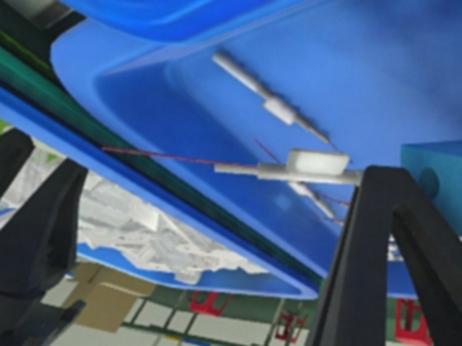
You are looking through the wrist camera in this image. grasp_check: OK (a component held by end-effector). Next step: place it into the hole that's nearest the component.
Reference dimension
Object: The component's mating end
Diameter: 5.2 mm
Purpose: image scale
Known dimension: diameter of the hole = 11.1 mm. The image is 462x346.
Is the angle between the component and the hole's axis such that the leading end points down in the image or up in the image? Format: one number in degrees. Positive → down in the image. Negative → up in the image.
+12
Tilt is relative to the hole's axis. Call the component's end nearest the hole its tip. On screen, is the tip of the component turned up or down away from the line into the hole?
down
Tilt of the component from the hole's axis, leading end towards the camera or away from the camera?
towards
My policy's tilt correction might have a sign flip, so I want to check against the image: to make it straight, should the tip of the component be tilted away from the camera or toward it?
The tip should be tilted away from the camera.
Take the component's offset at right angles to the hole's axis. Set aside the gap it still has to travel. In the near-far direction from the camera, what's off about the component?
It's too far from the camera.
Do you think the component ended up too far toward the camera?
No
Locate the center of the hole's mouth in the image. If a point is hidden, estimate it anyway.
[428, 183]
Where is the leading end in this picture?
[410, 181]
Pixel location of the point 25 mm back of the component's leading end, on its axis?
[340, 175]
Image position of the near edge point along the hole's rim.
[439, 181]
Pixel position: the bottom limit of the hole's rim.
[431, 200]
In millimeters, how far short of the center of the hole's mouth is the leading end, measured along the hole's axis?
3.6 mm
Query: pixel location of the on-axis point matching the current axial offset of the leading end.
[420, 185]
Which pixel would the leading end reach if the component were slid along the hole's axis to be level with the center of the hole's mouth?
[419, 180]
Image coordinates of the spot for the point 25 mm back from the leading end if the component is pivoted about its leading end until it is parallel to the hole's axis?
[343, 192]
